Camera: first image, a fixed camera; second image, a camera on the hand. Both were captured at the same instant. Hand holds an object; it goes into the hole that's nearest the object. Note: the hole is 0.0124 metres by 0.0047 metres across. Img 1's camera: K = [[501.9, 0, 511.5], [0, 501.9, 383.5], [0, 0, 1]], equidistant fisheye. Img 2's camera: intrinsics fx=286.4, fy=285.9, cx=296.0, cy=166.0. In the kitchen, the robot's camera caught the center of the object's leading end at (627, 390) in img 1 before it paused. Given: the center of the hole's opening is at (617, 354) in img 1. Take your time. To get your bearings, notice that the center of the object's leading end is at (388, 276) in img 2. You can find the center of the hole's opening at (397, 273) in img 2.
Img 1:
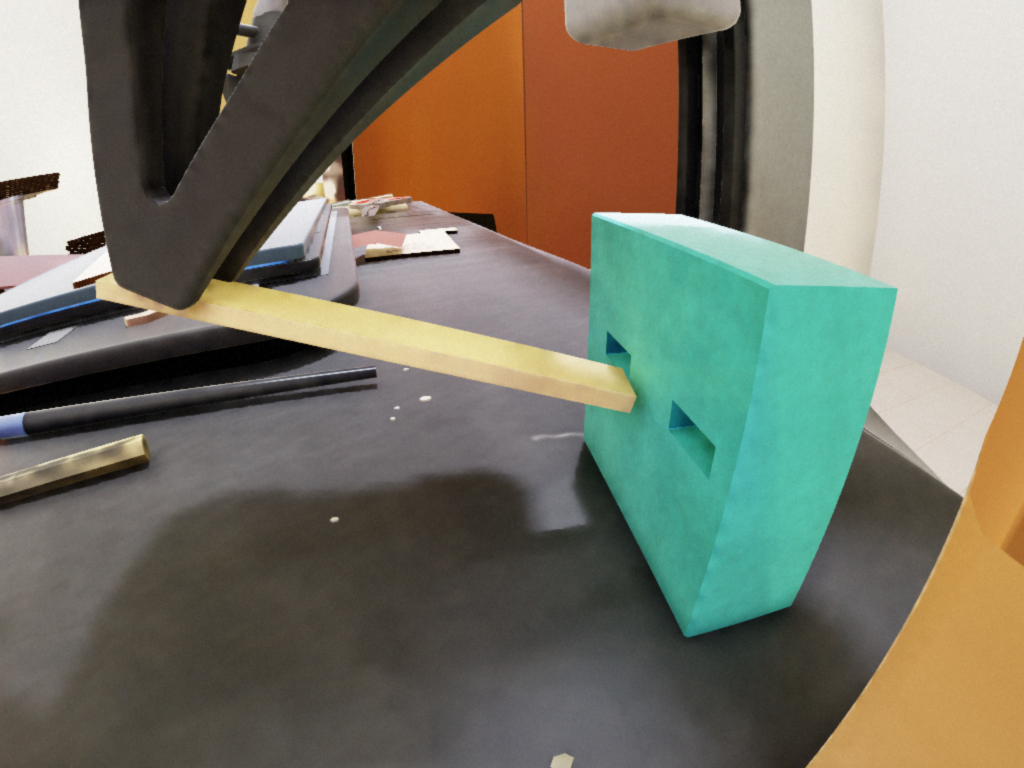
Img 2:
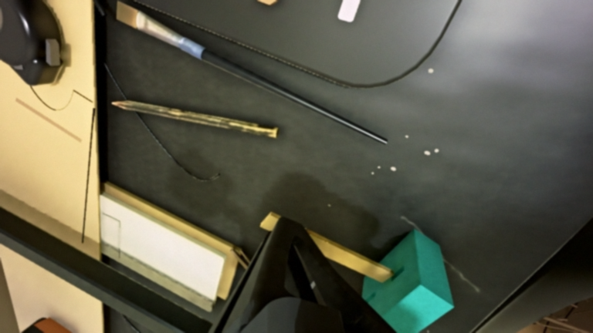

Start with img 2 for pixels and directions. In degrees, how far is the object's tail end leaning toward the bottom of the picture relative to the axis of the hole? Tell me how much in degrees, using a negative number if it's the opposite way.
6.7
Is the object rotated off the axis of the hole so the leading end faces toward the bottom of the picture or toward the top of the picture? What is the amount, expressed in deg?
6.7 degrees up
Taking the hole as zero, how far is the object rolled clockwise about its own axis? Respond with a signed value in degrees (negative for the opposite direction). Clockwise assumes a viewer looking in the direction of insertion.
2.2
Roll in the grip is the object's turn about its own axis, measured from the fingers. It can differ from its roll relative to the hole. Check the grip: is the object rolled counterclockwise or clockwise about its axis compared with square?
clockwise
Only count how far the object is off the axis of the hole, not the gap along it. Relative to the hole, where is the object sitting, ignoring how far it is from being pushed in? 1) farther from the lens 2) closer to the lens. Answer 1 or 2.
1
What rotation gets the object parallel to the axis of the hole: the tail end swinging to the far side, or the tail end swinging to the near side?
far side
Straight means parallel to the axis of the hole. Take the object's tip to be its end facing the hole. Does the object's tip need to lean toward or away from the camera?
It needs to lean toward the camera.
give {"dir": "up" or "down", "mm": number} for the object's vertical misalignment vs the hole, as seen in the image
{"dir": "down", "mm": 5}
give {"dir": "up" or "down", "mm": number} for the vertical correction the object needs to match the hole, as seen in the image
{"dir": "up", "mm": 5}
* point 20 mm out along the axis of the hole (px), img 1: (504, 363)
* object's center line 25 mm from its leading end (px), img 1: (477, 355)
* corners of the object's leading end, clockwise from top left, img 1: (622, 368), (640, 397), (633, 414), (616, 383)
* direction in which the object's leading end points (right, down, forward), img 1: [0.96, 0.21, 0.19]
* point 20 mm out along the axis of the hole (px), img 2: (369, 254)
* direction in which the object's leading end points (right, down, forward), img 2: [0.85, 0.46, 0.24]
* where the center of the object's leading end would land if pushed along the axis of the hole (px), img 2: (389, 277)
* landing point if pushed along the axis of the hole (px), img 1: (632, 389)
